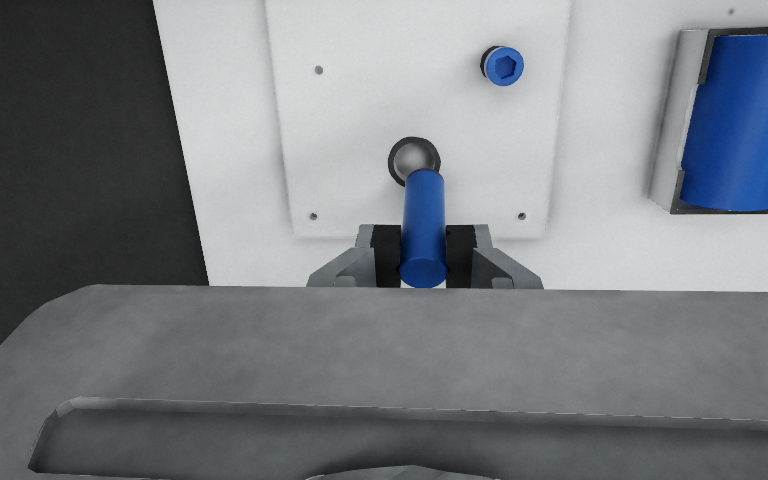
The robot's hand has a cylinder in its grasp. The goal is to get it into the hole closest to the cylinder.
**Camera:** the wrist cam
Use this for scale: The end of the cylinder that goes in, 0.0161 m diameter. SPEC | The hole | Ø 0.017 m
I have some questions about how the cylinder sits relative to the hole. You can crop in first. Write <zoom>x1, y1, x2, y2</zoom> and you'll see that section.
<zoom>330, 110, 510, 290</zoom>
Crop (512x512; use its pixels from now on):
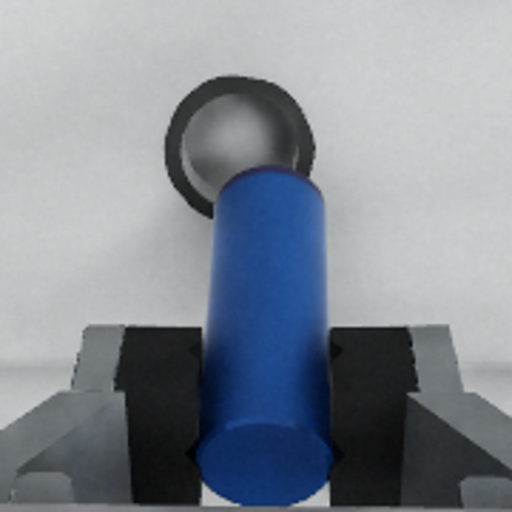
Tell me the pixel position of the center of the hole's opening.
(239, 152)
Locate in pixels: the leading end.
(269, 209)
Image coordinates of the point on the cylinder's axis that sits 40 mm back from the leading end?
(265, 404)
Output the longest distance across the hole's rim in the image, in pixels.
118 px
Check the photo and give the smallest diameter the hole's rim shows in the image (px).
114 px
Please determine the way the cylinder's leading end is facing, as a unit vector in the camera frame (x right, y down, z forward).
[0.08, -0.68, 0.73]
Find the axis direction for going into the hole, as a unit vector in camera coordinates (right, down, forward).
[0.08, -0.39, 0.92]
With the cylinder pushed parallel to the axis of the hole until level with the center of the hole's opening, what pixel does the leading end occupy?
(270, 200)
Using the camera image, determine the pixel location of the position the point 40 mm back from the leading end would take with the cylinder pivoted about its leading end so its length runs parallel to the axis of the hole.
(268, 304)
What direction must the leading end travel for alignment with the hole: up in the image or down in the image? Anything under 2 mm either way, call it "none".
Up
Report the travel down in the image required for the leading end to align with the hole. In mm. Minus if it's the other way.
-7
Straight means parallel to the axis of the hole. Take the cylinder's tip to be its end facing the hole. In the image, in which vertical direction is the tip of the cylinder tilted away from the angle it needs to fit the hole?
Up
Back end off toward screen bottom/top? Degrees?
Toward screen bottom, 20.2°
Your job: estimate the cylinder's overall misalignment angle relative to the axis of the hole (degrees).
20.2°
